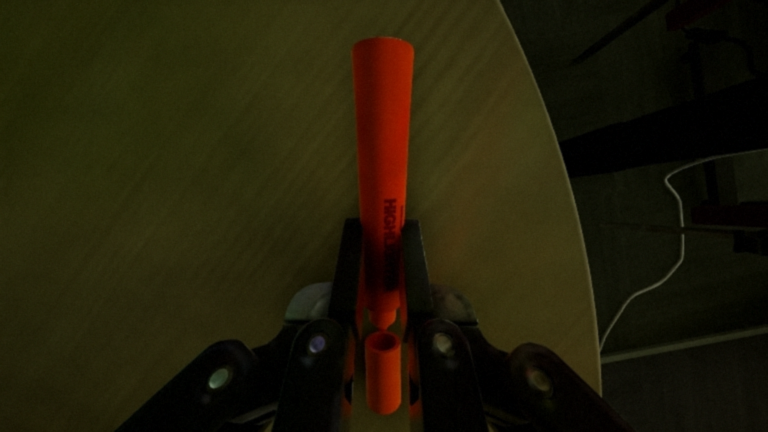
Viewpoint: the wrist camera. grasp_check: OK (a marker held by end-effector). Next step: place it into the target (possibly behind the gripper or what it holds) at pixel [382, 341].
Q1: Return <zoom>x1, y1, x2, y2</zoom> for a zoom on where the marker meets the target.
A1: <zoom>320, 220, 460, 360</zoom>
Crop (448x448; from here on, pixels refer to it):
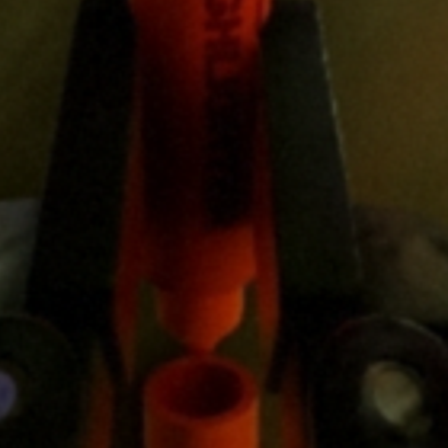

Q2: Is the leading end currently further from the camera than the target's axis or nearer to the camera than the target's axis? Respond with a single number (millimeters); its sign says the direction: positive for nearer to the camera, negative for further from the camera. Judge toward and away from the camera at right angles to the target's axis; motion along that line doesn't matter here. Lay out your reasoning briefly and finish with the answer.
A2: Leading end at (199, 359), target at (200, 388)
Gap along the axis ≈ 4.0 mm
Pushed straight in, it lands at (199, 386)
Its miss has a component of 1.6 px further from the camera
Scale that way ≈ 4.49 px/mm
Offset = 1.6 / 4.49 = 0.4 mm
Answer: -0.4

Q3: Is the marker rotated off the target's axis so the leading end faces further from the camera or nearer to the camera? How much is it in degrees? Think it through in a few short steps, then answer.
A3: If it were straight, the marker would be seen about 59° from end-on
It's seen about 43° from end-on
Its rear end leans 59 - 43 = 16° nearer to the camera, so its leading end points further from the camera
Answer: Further, 16°

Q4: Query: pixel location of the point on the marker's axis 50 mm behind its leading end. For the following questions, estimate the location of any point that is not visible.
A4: (199, 28)

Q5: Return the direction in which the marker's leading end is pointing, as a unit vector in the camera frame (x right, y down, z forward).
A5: [0.00, 0.95, 0.32]

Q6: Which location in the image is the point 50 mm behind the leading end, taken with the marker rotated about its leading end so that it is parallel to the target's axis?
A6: (191, 3)
